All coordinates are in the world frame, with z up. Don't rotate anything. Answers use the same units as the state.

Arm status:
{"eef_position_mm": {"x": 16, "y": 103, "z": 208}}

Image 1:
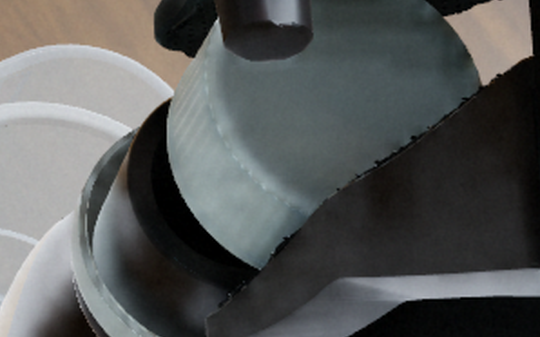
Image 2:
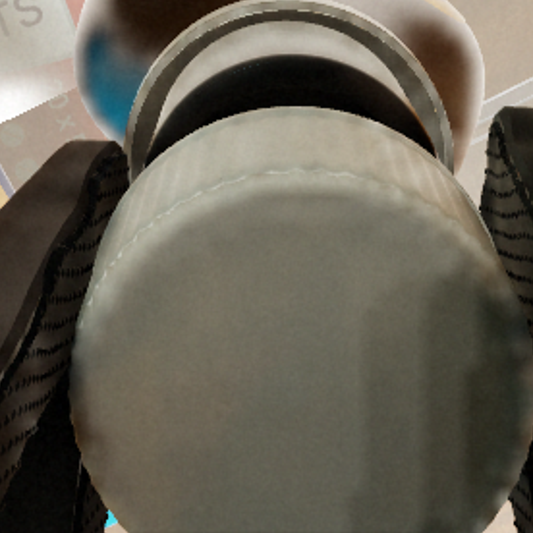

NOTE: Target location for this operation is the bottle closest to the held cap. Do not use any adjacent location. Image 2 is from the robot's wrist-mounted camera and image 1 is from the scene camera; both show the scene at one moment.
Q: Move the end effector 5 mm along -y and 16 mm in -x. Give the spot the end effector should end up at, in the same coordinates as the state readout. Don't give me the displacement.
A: {"x": 0, "y": 98, "z": 208}
